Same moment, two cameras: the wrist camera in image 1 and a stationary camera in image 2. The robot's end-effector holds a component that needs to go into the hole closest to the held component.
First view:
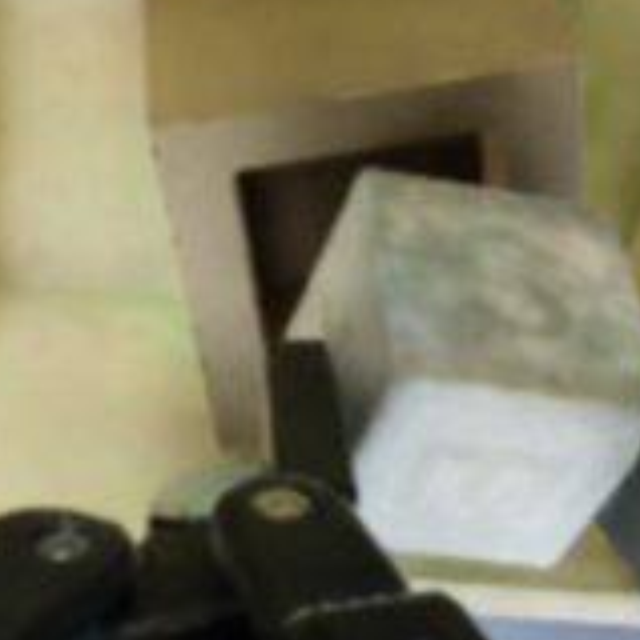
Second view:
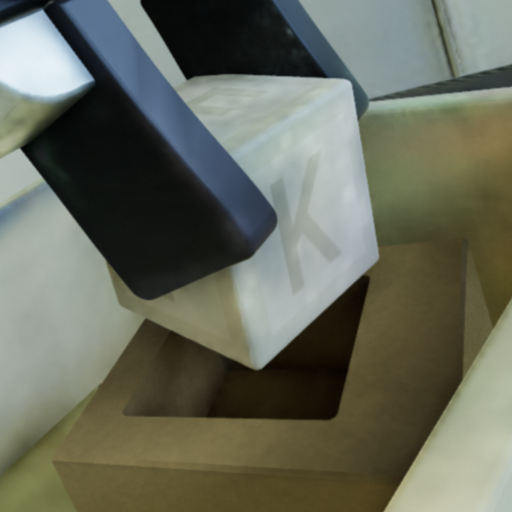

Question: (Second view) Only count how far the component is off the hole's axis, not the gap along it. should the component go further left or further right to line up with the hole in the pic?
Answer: further left
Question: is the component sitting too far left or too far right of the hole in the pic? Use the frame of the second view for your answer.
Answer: too far right
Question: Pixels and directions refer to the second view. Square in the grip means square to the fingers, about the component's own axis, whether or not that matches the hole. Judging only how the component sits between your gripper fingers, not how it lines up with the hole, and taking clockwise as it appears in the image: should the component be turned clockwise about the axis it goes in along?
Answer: No
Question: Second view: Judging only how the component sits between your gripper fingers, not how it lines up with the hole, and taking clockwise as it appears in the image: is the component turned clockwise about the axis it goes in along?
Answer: Yes
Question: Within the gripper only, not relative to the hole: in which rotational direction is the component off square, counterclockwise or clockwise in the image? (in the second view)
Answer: Clockwise
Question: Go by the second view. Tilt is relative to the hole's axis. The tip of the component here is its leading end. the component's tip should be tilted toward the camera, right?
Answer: yes
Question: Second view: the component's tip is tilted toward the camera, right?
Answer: no
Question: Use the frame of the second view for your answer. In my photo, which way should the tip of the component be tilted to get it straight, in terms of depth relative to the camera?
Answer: Toward the camera
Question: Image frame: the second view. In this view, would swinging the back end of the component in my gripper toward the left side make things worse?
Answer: No
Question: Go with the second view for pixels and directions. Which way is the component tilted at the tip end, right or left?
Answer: Left
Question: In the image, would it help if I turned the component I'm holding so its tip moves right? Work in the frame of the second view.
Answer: Yes
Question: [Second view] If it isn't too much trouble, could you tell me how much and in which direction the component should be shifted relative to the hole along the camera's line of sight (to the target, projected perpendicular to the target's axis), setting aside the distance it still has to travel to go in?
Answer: 6 mm toward the camera
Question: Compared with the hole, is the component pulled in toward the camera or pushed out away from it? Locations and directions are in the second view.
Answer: Pushed out
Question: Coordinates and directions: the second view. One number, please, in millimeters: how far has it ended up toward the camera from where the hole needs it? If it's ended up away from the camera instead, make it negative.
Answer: -6 mm
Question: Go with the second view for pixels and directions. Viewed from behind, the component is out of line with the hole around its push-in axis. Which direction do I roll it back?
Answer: Counterclockwise
